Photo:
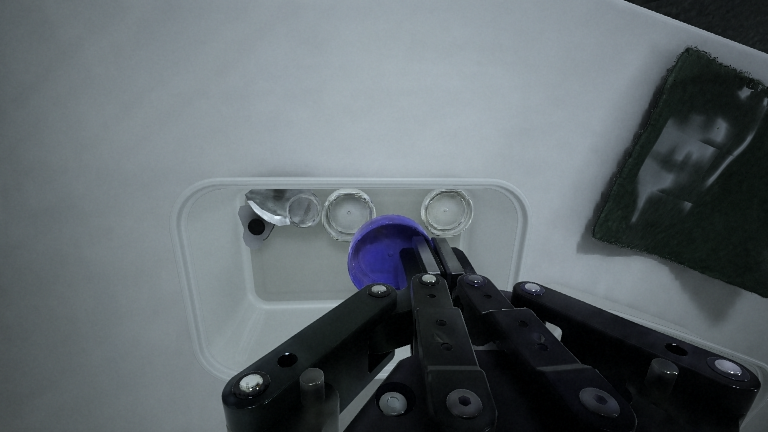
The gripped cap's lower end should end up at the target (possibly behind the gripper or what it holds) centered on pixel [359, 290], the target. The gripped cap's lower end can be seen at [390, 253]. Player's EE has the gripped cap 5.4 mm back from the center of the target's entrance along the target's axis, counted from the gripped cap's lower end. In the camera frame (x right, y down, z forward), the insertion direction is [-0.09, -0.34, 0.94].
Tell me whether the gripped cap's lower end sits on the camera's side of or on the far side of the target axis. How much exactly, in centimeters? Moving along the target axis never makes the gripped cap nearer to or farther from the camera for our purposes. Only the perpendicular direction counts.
Camera's side, 2.12 cm
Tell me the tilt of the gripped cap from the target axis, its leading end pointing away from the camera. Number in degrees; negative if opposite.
+1
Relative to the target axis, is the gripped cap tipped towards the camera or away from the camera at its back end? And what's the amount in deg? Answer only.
Towards, 1 degree
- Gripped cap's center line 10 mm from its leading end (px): [392, 262]
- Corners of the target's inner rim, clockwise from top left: [167, 185], [534, 185], [502, 368], [205, 383]
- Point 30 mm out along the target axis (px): [361, 328]
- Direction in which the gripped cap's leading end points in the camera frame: [-0.07, -0.33, 0.94]
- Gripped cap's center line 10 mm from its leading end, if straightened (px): [392, 262]
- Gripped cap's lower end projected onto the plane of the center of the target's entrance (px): [389, 248]
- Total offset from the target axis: 2.73 cm
